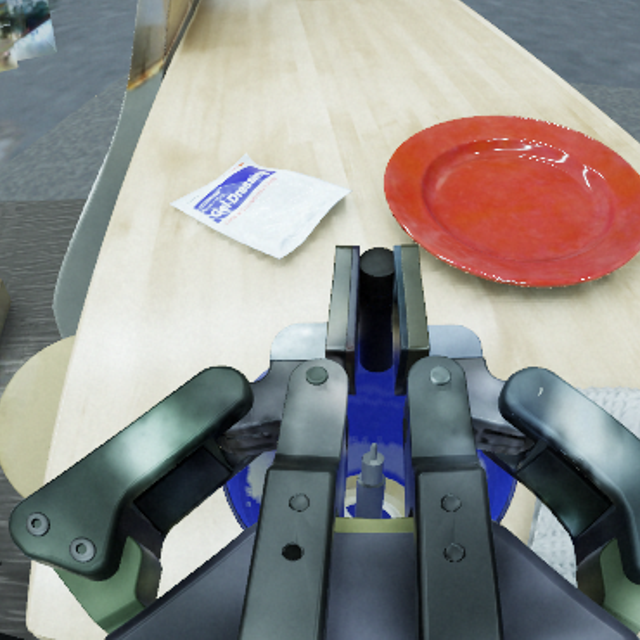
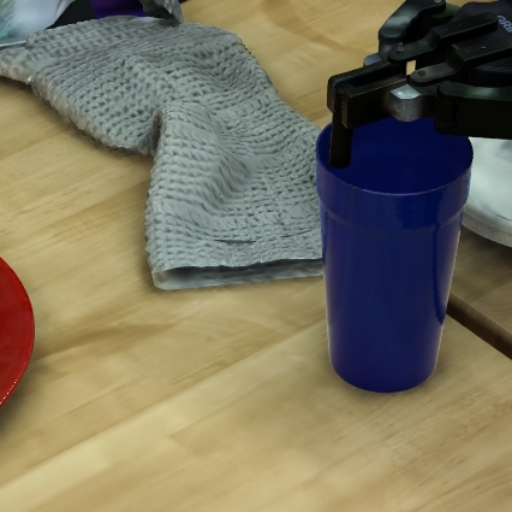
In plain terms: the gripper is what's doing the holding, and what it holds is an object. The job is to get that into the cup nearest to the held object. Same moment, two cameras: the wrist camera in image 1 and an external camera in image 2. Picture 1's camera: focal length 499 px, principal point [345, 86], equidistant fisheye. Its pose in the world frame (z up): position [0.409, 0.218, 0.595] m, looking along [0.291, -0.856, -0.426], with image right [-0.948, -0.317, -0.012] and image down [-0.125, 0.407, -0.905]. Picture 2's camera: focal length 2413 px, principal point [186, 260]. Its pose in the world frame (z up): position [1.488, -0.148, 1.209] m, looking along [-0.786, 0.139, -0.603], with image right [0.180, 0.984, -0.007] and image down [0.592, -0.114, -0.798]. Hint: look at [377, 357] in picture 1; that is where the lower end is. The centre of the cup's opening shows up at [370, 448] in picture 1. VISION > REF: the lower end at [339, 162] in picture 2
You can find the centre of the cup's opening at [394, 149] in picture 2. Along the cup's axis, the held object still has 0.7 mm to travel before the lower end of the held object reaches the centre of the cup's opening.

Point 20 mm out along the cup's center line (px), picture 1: [372, 420]
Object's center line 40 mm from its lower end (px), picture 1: [378, 280]
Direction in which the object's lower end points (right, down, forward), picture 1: [0.03, 0.89, 0.45]
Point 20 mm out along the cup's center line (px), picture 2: [396, 118]
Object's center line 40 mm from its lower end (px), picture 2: [344, 101]
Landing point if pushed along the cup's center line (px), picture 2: [339, 163]
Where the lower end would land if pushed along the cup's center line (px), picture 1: [377, 358]
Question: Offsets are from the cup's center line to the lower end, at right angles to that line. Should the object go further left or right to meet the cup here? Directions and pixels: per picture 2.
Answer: right
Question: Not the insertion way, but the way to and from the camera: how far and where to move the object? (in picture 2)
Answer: 16 mm farther from the camera
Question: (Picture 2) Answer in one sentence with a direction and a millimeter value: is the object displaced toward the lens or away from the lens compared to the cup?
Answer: It is displaced 16 mm toward the lens.
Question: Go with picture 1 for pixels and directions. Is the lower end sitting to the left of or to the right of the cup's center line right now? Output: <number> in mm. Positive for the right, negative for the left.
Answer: 0
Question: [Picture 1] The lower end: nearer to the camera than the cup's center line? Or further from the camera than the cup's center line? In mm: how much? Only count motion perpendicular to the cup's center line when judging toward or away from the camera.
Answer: Further, 34 mm
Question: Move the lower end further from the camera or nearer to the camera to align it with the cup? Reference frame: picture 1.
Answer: Nearer
